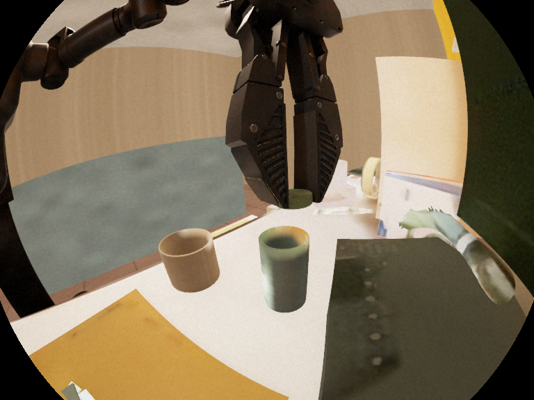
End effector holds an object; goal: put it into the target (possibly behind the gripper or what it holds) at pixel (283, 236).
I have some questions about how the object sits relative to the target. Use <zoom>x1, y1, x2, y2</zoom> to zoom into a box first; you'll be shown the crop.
<zoom>240, 170, 340, 270</zoom>
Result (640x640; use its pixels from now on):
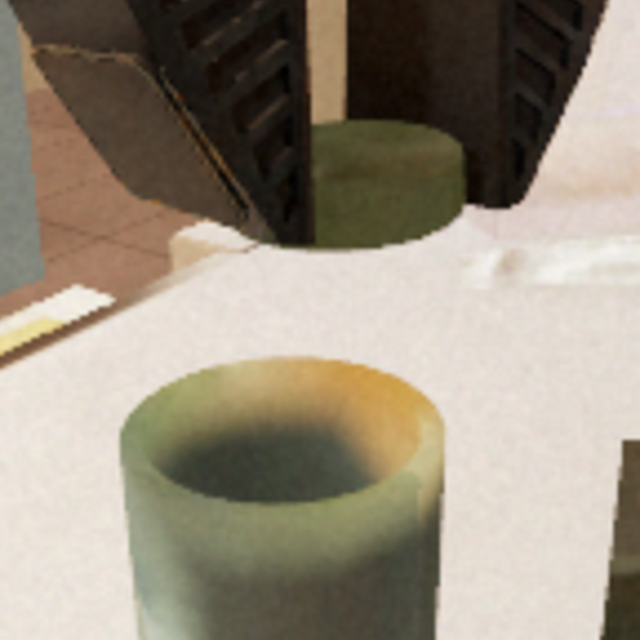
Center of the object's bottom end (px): (346, 211)
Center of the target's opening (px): (281, 427)
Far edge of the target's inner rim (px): (283, 363)
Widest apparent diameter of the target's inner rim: 285 px
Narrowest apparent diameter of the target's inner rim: 140 px
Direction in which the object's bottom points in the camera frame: [0.10, 0.95, 0.29]
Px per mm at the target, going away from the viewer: 4.2
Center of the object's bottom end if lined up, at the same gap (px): (274, 219)
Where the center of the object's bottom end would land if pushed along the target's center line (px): (349, 418)
